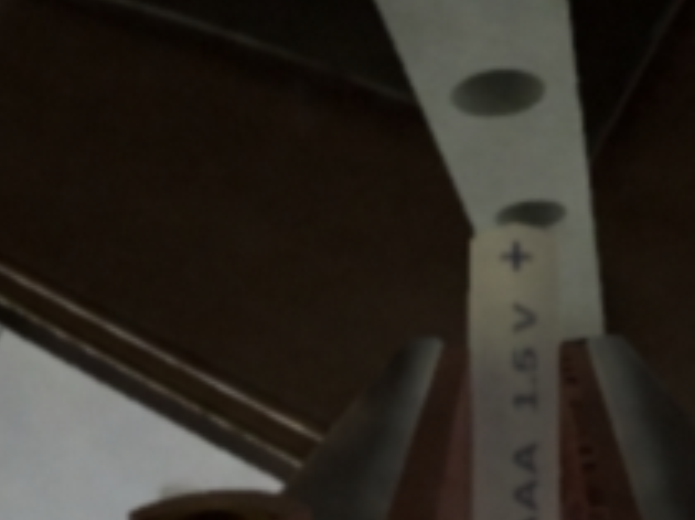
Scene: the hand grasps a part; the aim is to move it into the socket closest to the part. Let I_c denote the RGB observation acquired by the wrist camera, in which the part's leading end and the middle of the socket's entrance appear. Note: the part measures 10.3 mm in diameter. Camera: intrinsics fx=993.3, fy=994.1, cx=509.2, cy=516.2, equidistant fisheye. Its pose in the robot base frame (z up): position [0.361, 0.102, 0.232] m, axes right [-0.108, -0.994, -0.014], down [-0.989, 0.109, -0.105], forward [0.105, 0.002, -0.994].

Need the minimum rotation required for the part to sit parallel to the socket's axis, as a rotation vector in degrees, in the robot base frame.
[0, -2, 6]
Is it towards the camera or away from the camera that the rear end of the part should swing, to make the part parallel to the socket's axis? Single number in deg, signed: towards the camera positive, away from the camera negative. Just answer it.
-2
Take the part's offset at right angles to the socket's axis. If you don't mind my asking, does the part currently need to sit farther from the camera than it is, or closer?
farther
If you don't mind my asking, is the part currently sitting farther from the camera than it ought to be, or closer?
closer
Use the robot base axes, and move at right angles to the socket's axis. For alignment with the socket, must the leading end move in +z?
no
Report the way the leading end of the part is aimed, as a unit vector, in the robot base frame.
[0.99, -0.10, -0.03]
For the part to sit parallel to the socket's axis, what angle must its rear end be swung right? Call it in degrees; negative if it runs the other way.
6
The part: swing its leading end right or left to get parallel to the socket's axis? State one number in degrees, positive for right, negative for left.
-6
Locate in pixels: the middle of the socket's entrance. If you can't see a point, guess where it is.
(498, 94)
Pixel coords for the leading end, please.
(514, 231)
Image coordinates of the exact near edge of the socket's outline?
(494, 69)
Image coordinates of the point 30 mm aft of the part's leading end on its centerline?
(515, 484)
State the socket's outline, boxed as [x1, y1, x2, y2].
[450, 69, 545, 117]
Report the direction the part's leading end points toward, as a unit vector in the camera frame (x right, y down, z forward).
[0.00, -0.99, 0.13]
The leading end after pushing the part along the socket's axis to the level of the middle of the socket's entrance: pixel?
(496, 84)
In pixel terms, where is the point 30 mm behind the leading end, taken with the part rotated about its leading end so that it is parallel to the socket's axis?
(544, 484)
